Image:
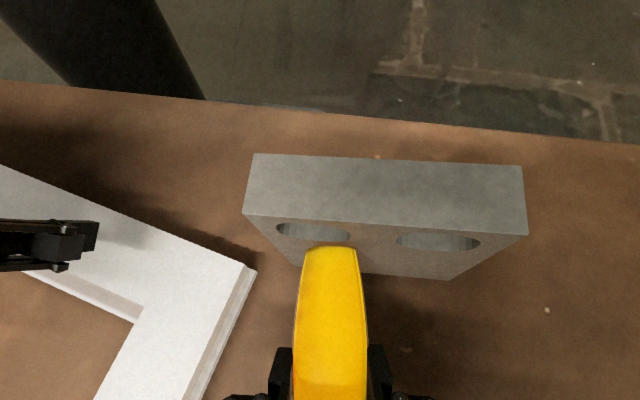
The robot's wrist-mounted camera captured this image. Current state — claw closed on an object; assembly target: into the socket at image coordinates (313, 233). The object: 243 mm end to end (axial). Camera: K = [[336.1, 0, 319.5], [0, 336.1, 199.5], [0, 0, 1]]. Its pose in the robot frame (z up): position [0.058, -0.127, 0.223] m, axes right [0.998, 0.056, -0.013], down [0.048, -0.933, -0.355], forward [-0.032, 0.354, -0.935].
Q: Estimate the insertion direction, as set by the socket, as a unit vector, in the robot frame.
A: [0.06, 1.00, 0.00]
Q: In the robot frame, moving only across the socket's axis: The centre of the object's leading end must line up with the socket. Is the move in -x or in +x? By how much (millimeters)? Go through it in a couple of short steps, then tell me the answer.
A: Move right ≈ -8.8 mm, along [1.00, -0.06, -0.03]
Move away from the camera ≈ -19.3 mm, along [-0.03, 0.00, -1.00]
x: -8.8 × 1.0 + -19.3 × -0.03 = -8.2 mm
Final answer: -x, 8.2 mm
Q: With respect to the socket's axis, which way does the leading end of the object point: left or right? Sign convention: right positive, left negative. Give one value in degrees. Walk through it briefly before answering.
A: Leading end at (330, 247)
50 mm back along its center line: (330, 361)
If it were straight, that would be at (319, 360)
The difference has a component of 10.6 px right
At about 2.35 px/mm, that's 10.6 / 2.35 = 4.5 mm
Its tail end leans asin(4.5 / 50) = 5° that way, so its leading end points left
Final answer: -5
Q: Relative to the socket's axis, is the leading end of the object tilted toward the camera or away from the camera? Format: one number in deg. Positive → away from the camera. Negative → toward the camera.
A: +7
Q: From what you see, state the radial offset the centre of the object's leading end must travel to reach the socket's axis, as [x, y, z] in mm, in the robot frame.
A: [-8.1, 0.5, 19.6]
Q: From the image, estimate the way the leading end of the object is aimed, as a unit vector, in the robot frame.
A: [-0.04, 0.99, -0.11]
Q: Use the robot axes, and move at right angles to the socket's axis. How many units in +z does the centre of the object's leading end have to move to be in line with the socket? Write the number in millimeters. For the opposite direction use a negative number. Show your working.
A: Move right ≈ -8.8 mm, along [1.00, -0.06, -0.03]
Move away from the camera ≈ -19.3 mm, along [-0.03, 0.00, -1.00]
z: -8.8 × -0.03 + -19.3 × -1.0 = 19.6 mm
Final answer: +19.6
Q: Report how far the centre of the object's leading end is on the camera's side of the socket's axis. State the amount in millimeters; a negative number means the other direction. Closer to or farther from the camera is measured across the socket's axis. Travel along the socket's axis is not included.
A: -19.3
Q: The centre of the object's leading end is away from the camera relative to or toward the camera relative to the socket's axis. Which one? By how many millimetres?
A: away, 19.3 mm
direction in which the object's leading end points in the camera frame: [0.02, -0.89, 0.46]
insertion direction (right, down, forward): [0.11, -0.93, 0.35]
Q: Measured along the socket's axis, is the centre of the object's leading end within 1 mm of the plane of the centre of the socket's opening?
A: yes
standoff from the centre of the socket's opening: 1.0 mm
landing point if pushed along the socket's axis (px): (331, 245)
